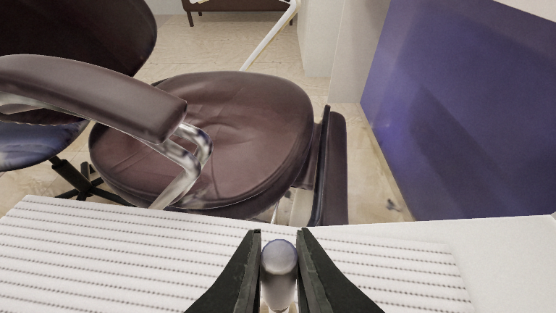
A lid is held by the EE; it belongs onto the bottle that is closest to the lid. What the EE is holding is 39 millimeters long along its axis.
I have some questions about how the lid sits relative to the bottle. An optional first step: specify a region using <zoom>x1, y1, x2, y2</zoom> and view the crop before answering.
<zoom>220, 213, 320, 313</zoom>
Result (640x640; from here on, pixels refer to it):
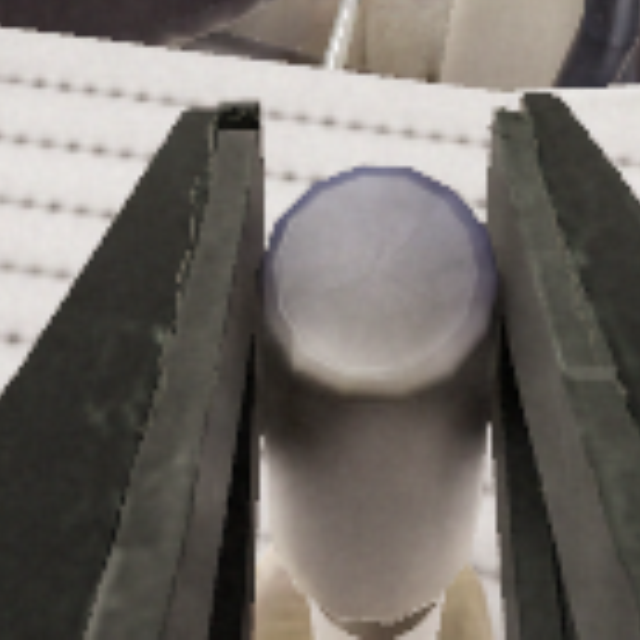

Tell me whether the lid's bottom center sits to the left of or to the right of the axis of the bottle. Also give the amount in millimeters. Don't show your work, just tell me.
0 mm

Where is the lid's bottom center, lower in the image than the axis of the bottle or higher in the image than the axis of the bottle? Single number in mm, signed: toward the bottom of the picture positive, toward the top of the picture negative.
0

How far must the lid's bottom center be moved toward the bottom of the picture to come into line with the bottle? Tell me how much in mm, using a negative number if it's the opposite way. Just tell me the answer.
0

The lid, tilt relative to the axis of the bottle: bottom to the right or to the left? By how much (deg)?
1 degree left

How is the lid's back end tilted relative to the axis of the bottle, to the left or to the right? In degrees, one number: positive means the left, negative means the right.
-1

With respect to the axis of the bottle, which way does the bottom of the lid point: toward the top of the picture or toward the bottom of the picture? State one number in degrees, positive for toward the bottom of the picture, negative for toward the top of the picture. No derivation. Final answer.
4
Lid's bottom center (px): (373, 505)
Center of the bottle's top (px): (376, 552)
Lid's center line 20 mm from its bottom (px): (376, 398)
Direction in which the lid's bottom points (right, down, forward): [-0.01, 0.75, 0.66]

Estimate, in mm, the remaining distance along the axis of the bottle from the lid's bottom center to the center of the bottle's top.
Hard to tell from nearly end-on: about 3 to 17 mm. A side view would help.
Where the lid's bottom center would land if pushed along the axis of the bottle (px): (374, 550)
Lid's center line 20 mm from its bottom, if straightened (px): (372, 424)
